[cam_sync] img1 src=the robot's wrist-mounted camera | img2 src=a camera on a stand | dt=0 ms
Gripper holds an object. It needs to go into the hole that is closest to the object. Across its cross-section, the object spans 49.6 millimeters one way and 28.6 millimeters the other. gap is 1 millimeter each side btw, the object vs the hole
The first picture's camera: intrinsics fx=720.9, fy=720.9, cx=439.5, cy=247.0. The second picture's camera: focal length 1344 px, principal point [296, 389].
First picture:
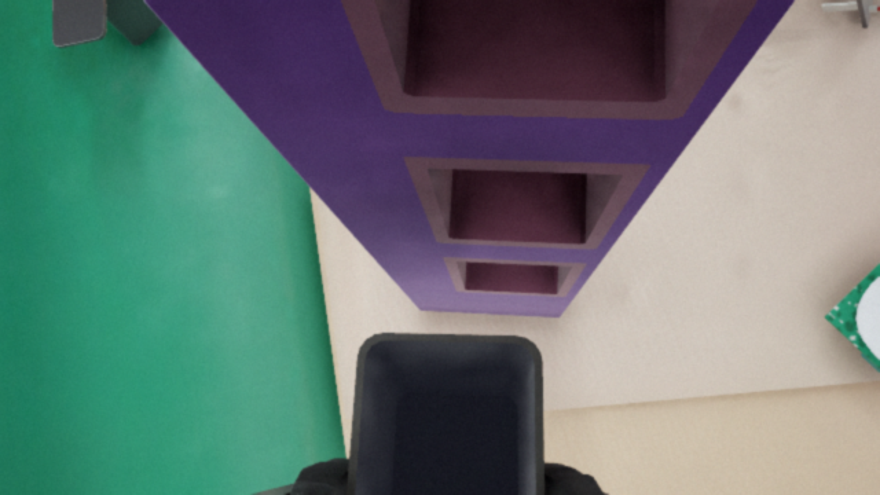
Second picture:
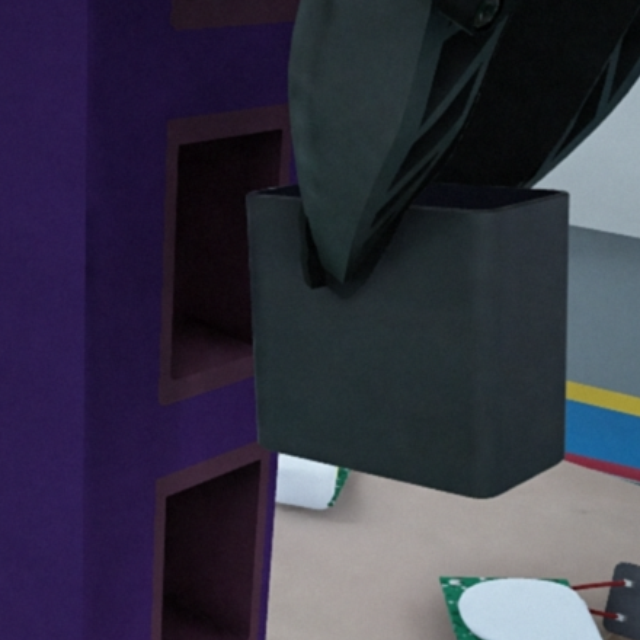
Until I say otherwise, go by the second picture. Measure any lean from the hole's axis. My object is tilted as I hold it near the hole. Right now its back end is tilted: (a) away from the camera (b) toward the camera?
b

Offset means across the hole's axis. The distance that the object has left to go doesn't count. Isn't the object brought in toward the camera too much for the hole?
Yes

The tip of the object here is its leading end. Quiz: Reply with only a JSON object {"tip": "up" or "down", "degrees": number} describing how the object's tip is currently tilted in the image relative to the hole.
{"tip": "down", "degrees": 9}

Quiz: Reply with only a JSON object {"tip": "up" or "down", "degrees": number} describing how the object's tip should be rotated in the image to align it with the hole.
{"tip": "up", "degrees": 9}

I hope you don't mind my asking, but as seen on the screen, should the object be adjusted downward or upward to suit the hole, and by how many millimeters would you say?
Upward, 6.1 mm

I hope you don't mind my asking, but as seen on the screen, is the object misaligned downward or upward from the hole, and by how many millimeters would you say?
Downward, 6.1 mm
